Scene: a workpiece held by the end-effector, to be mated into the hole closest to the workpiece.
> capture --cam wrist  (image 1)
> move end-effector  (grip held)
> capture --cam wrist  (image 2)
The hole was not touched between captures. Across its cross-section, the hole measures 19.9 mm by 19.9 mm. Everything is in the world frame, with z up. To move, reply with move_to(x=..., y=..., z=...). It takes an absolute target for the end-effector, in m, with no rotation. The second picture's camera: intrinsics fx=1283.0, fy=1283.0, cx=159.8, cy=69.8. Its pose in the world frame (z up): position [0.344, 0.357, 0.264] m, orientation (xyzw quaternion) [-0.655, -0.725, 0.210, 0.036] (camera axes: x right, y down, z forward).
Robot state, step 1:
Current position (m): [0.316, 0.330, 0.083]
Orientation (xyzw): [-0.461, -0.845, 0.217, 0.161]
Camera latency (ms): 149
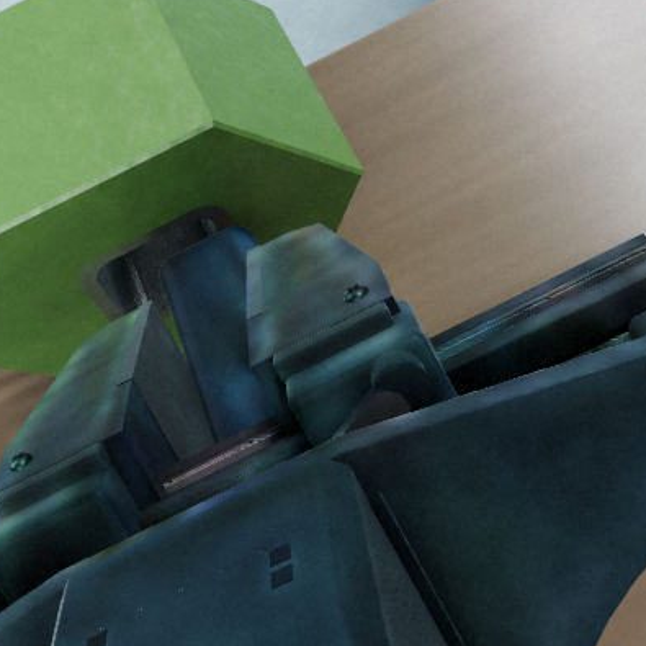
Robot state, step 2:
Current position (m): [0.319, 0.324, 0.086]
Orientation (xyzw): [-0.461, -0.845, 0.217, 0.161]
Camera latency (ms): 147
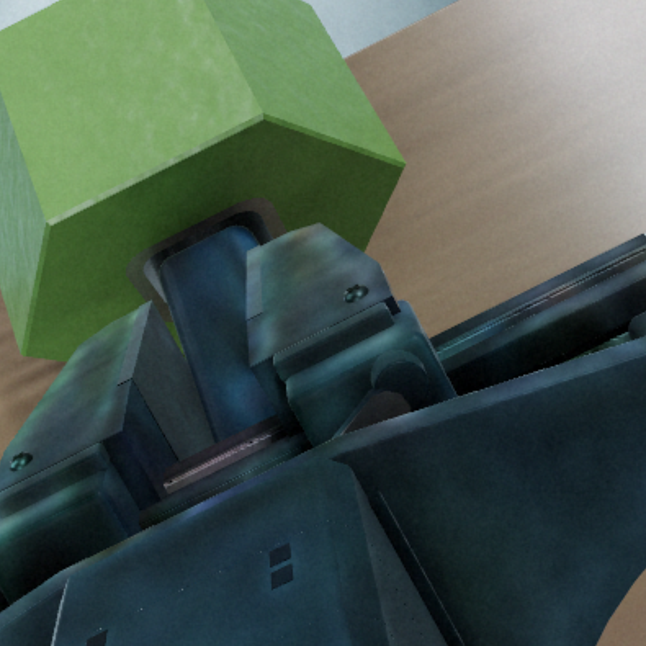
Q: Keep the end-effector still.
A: move_to(x=0.319, y=0.324, z=0.086)
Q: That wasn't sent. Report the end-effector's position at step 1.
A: [0.316, 0.330, 0.083]
